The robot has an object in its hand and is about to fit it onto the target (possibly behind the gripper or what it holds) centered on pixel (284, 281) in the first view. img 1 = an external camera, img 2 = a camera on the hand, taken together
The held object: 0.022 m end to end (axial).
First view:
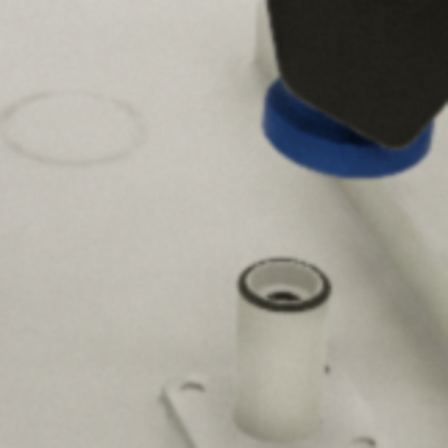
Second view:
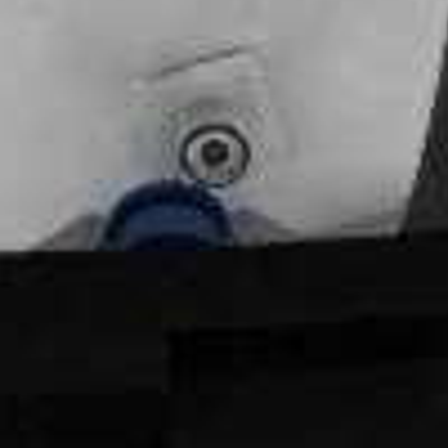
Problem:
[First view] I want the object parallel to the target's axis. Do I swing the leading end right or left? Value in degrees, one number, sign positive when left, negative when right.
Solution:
-2.9
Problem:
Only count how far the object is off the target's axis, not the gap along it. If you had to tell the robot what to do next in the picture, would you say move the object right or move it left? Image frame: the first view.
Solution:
I'd say move it left.
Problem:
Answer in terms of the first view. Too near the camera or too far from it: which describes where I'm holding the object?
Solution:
Too near the camera.
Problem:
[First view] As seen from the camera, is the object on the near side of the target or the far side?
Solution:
near
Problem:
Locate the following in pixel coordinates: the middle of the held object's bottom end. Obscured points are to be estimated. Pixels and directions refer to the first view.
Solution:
(346, 137)
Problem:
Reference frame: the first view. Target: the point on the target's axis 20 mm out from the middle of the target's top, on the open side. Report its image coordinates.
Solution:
(295, 88)
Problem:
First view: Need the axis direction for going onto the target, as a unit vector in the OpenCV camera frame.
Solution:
[-0.11, 0.79, 0.60]
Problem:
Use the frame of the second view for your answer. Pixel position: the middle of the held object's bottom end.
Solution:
(169, 237)
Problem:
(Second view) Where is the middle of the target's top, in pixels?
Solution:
(215, 157)
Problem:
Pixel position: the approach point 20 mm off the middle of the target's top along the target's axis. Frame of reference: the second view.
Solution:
(221, 206)
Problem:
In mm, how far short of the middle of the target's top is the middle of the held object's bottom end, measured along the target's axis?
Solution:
18.6 mm
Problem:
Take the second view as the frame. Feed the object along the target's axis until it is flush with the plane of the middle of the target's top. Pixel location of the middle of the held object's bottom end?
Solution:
(168, 189)
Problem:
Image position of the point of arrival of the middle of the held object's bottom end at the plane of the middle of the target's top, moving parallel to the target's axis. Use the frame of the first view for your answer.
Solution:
(333, 317)
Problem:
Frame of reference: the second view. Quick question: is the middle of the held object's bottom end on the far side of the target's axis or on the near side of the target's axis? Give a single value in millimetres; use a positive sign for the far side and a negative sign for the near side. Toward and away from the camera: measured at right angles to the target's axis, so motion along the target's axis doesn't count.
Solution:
3.9
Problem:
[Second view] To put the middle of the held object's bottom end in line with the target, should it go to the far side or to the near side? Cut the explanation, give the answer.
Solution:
Near side
